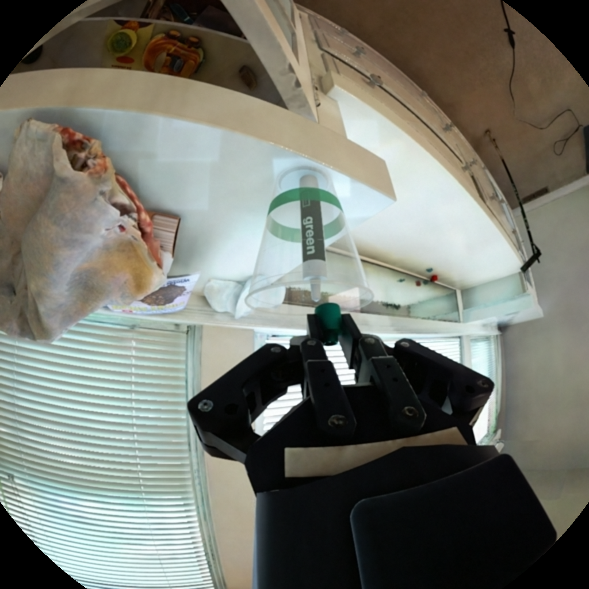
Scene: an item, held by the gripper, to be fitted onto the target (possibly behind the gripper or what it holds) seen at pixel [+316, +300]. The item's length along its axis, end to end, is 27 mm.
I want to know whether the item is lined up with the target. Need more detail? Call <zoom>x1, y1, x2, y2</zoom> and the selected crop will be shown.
<zoom>270, 270, 370, 370</zoom>
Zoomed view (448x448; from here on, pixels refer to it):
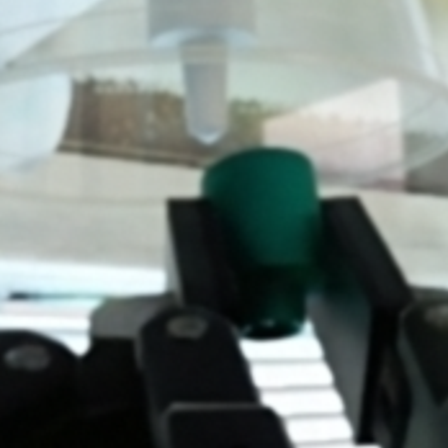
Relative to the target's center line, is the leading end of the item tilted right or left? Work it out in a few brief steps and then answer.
Leading end at [256, 172]
20 mm back along its center line: [267, 288]
If it were straight, that would be at [262, 298]
The difference has a component of 4.7 px right
At about 6.58 px/mm, that's 4.7 / 6.58 = 0.7 mm
Its back end leans asin(0.7 / 20) = 2° that way, so its leading end points left
So: Left
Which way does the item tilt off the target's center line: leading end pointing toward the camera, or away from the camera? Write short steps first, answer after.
If it were straight, the item would be seen about 77° from end-on
It's seen about 60° from end-on
Its back end leans 77 - 60 = 17° toward the camera, so its leading end points away from the camera
So: Away
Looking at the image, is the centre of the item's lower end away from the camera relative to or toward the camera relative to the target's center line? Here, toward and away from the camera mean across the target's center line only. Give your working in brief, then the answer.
Leading end at [256, 172], target at [208, 139]
Gap along the axis ≈ 4.6 mm
Pushed straight on, it lands at [254, 144]
Its miss has a component of 7.0 px away from the camera
Scale that way ≈ 1.57 px/mm
Offset = 7.0 / 1.57 = 4.5 mm
So: Away
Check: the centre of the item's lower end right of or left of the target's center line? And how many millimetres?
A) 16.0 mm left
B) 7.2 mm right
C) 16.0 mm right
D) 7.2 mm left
B
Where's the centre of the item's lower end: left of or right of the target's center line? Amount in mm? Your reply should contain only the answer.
Right, 7.2 mm
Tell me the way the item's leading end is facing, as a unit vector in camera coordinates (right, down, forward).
[-0.02, -0.84, 0.55]
